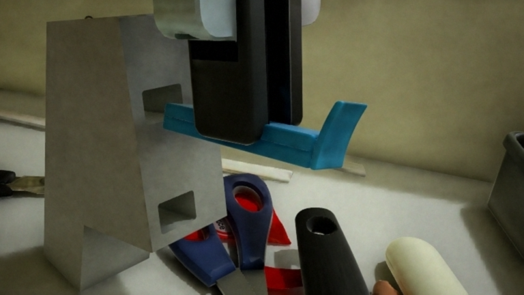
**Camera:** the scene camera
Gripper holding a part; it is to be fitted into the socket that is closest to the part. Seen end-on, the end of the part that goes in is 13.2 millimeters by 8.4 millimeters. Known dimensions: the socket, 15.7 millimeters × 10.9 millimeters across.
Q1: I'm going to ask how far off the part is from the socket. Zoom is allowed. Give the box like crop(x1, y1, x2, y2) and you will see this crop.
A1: crop(110, 0, 330, 220)
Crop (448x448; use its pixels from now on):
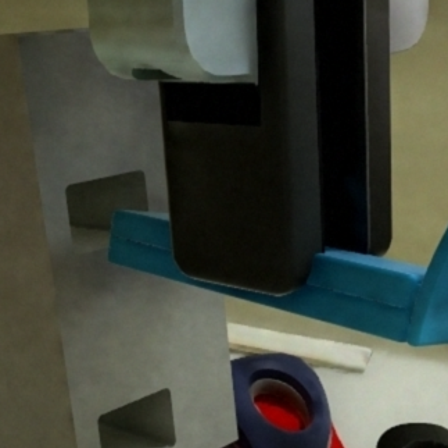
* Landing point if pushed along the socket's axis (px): (114,233)
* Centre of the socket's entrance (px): (109,211)
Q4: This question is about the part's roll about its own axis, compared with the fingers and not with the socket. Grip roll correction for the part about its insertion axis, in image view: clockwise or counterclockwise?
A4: counterclockwise
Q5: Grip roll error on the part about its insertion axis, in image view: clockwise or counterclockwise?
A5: clockwise
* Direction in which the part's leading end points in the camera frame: [-0.76, -0.19, 0.62]
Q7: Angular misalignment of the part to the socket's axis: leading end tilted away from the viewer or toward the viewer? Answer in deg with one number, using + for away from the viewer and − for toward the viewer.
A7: -1
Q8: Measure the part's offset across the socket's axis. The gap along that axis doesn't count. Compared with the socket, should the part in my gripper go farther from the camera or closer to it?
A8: It should go closer to the camera.
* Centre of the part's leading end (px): (141,237)
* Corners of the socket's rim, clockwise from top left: (64,185), (144,169), (151,235), (74,256)
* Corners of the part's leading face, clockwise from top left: (110,208), (176,213), (169,263), (104,262)
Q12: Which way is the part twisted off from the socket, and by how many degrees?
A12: Clockwise, 14°
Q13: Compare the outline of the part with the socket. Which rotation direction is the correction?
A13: Counterclockwise
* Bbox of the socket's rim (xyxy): [64, 169, 151, 256]
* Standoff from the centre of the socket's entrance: 6.4 mm
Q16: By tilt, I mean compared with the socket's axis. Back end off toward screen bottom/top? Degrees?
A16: Toward screen bottom, 4°
